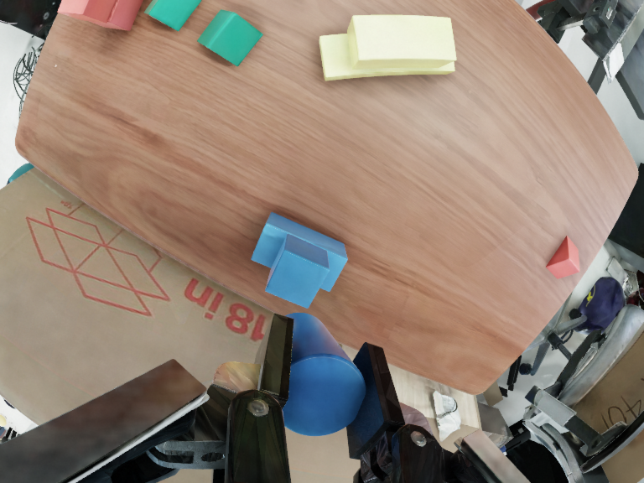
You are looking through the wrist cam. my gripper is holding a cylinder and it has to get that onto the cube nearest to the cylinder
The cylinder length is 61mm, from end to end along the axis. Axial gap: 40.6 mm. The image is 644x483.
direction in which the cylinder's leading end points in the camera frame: [-0.18, 0.02, 0.98]
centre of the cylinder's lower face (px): (298, 341)

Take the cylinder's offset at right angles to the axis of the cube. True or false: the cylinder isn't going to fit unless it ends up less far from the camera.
True

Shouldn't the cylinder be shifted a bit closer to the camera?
Yes
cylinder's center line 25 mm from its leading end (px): (304, 358)
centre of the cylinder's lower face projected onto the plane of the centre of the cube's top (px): (300, 298)
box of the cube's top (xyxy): [263, 249, 330, 309]

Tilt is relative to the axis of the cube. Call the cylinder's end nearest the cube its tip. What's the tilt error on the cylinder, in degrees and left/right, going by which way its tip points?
6.5° left

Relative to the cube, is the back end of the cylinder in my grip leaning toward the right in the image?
Yes
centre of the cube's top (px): (296, 281)

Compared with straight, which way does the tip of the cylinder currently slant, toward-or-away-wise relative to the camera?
Away from the camera

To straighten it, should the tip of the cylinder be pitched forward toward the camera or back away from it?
The tip should be pitched forward toward the camera.
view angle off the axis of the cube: 28.3 degrees
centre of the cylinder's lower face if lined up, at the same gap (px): (292, 321)

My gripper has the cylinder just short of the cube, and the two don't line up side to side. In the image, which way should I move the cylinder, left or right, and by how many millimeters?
Left, 3.4 mm

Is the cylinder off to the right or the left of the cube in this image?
The right
